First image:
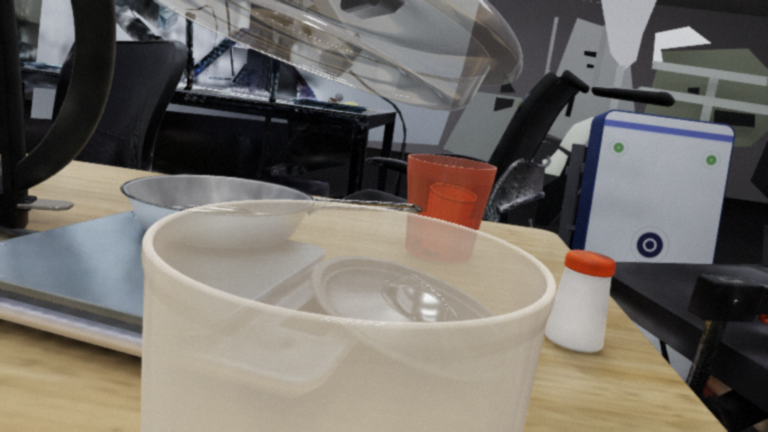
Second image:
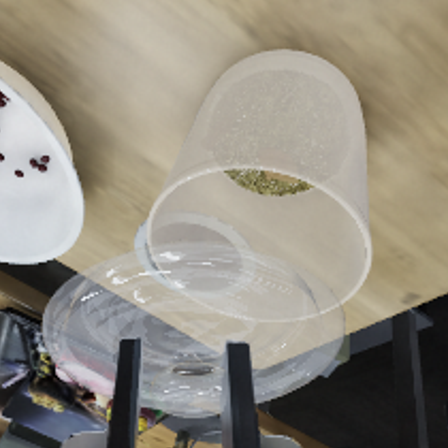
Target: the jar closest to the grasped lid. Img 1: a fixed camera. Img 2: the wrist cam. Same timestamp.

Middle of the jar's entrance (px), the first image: (355, 243)
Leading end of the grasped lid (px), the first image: (295, 50)
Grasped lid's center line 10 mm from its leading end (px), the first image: (311, 4)
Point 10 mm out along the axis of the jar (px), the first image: (360, 200)
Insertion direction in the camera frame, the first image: [-0.13, 0.97, 0.21]
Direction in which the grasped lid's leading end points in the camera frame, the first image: [-0.34, 0.93, 0.10]
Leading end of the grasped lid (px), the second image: (192, 316)
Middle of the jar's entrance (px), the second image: (251, 257)
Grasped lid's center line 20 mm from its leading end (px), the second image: (193, 372)
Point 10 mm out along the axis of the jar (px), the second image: (247, 276)
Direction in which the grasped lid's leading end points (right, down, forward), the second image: [0.00, -0.77, 0.64]
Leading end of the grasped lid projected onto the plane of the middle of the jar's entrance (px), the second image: (217, 232)
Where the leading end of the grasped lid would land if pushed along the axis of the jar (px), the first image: (279, 230)

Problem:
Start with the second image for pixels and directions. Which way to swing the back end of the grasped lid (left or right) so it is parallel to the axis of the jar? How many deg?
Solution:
14 degrees left

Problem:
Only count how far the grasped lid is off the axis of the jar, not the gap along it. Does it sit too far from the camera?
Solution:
No.

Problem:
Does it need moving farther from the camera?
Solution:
Yes.

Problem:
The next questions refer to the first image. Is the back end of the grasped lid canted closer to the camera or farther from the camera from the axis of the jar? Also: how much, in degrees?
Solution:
5 degrees farther

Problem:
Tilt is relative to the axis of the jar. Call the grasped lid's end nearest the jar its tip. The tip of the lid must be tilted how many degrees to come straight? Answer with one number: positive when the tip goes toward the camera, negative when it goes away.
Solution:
-5°

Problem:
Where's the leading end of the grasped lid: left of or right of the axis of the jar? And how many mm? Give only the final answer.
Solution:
17.4 mm left

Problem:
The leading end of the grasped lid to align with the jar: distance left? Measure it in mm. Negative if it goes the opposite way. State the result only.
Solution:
-17.4
